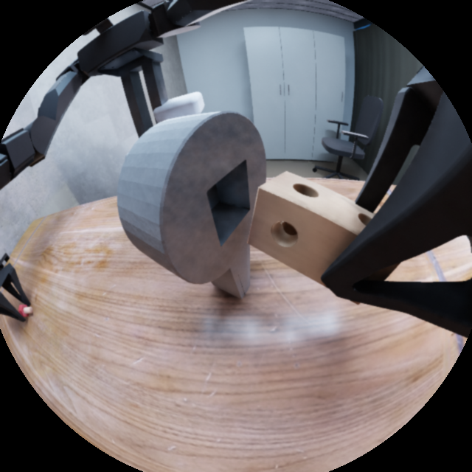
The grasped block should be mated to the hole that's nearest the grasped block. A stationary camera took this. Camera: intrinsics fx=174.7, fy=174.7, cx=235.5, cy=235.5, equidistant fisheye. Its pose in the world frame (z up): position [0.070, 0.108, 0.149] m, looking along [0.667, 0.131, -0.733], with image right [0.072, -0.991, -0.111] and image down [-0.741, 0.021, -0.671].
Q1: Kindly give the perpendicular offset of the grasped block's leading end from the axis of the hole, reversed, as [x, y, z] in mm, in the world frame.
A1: [-7.5, 3.7, 3.6]

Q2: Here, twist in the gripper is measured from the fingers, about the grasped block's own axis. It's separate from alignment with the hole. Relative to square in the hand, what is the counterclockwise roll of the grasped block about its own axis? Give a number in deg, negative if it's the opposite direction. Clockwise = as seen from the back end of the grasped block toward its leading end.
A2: -13

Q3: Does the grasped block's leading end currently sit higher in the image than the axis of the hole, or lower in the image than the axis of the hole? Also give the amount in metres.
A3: higher, 0.003 m

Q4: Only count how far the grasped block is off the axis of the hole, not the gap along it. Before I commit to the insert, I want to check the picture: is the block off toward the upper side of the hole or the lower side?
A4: It's off toward the upper side in the picture.

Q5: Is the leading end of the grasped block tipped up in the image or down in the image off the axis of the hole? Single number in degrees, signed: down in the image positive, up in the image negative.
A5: -9

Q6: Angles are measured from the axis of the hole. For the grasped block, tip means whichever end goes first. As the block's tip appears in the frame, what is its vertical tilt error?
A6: Tip tilted up

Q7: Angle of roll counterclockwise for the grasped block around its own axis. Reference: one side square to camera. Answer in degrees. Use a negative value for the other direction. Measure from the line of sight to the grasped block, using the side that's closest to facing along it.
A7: 31

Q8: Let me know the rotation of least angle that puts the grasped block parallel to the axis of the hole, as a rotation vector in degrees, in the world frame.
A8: [-6, 3, 6]

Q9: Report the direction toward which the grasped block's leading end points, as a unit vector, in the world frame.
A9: [0.53, 0.84, 0.11]

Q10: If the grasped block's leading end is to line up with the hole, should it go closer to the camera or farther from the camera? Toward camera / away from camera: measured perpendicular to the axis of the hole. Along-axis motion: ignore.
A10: closer

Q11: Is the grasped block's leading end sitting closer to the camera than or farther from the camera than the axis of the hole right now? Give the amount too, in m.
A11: farther, 0.009 m

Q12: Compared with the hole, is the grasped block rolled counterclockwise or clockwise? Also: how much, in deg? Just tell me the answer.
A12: clockwise, 11°

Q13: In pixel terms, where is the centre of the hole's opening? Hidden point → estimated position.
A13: (233, 202)

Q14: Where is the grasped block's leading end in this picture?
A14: (267, 205)

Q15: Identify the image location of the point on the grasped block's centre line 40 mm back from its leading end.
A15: (343, 243)

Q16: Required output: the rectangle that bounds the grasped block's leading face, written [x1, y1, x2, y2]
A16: [246, 170, 285, 243]

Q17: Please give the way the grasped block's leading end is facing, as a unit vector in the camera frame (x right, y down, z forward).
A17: [-0.81, -0.45, 0.38]

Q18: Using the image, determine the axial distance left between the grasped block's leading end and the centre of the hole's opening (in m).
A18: 0.014 m

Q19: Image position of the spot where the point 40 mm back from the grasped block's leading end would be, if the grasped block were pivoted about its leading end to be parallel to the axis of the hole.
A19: (348, 230)

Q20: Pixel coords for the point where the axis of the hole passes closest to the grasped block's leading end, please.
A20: (260, 209)

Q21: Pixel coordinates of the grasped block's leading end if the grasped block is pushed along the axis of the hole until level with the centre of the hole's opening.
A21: (242, 199)

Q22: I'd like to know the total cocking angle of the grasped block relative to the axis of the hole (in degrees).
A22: 9°
